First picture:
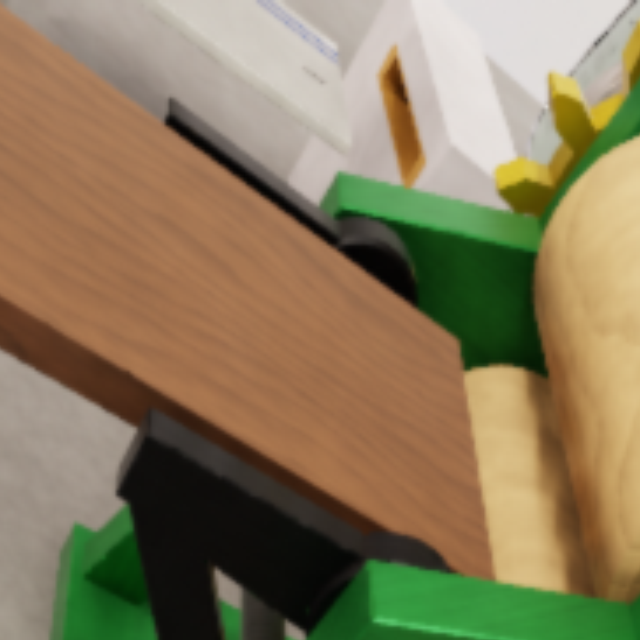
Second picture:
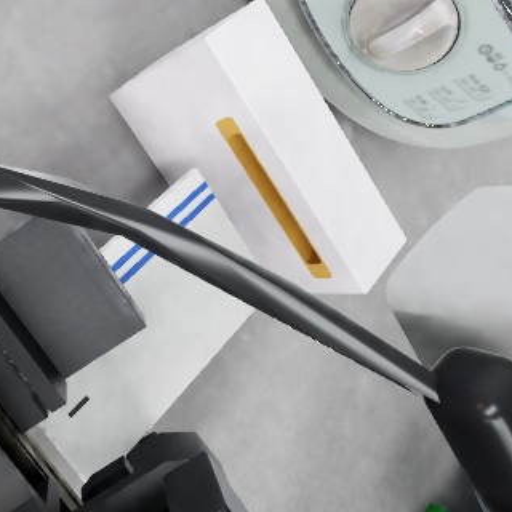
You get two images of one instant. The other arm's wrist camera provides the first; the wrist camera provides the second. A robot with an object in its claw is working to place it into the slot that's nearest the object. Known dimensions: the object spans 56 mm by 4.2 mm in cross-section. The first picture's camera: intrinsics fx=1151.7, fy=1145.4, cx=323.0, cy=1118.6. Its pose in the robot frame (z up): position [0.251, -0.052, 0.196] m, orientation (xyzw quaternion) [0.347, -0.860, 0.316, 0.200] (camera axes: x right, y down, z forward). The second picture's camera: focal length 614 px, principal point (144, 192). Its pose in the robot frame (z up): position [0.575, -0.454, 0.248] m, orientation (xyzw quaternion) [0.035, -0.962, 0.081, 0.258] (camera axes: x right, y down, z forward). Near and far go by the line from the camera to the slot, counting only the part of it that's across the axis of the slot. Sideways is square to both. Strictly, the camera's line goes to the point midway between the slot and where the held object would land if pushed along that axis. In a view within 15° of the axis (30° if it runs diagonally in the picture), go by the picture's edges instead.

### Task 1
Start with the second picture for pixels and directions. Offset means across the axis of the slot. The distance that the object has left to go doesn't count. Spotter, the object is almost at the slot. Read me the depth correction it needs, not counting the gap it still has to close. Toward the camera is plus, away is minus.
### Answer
+5.9 mm

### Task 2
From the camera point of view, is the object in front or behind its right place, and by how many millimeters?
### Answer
Behind, 5.9 mm

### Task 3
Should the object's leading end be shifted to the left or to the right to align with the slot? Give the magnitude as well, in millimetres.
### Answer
3.5 mm right

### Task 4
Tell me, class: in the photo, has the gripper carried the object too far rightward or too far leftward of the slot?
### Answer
It has carried it too far leftward.
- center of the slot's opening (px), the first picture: (400, 116)
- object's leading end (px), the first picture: (341, 100)
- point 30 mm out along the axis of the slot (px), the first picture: (322, 52)
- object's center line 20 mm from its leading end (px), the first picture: (287, 59)
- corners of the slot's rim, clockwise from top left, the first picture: (396, 54), (421, 154), (404, 181), (380, 81)
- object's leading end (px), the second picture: (233, 229)
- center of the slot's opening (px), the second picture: (274, 201)
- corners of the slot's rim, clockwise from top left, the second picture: (225, 137), (239, 132), (323, 263), (306, 264)
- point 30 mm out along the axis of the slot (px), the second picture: (226, 250)
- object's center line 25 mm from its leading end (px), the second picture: (190, 272)
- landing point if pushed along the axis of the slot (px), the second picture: (261, 201)
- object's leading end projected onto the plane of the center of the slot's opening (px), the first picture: (386, 136)

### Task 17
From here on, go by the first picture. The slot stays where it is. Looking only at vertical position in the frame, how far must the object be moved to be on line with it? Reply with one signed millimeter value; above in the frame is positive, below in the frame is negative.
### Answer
+6.3 mm

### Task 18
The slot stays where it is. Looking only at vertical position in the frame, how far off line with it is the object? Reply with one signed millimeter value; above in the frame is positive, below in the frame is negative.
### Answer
-6.3 mm
